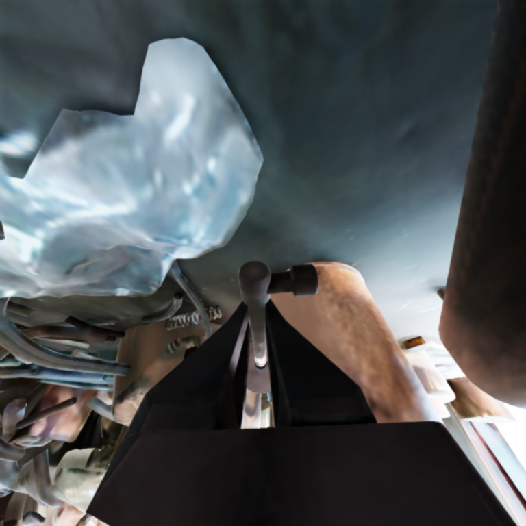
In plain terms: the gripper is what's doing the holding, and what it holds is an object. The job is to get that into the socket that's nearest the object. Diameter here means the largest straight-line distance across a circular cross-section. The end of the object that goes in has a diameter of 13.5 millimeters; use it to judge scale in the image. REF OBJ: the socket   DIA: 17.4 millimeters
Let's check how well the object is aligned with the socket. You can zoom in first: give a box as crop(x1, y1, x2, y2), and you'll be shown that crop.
crop(200, 310, 300, 410)
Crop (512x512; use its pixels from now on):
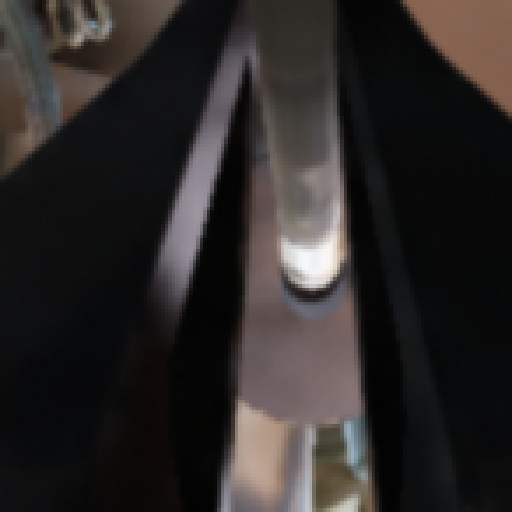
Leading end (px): (311, 256)
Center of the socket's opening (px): (313, 276)
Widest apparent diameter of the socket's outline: 82 px
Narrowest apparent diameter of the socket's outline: 70 px
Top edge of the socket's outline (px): (313, 236)
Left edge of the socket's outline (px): (278, 277)
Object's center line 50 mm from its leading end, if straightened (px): (318, 287)
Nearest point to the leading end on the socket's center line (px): (316, 293)
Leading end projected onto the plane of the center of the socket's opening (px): (309, 244)

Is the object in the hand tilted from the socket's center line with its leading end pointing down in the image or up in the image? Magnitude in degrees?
Down, 19°

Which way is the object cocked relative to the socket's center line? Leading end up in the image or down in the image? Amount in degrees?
Down, 19°

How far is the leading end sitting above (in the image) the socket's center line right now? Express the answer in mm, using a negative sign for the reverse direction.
+7.1

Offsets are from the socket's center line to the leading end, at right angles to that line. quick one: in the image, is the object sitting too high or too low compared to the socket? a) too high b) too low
a

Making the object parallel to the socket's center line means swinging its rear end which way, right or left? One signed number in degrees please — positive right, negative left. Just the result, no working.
+3
